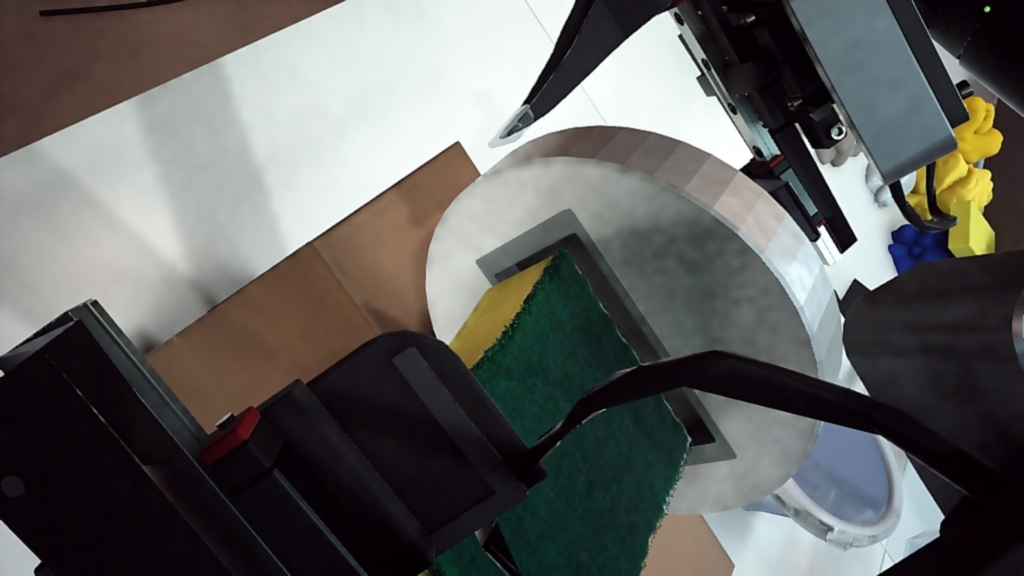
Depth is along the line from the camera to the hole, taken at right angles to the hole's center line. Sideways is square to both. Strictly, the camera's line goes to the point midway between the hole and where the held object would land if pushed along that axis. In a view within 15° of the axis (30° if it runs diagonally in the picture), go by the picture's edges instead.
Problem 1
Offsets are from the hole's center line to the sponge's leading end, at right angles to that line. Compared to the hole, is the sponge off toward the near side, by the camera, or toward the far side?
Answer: Toward the near side, 0.7 mm.
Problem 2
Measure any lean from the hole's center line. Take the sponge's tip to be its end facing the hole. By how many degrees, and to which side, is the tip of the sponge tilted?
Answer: 4° to the left
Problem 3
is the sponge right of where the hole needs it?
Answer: no
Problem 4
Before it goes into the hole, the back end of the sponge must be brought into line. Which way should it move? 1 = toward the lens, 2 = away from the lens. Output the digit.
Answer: 2
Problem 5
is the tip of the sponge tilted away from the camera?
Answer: yes
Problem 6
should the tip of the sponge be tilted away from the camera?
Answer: no
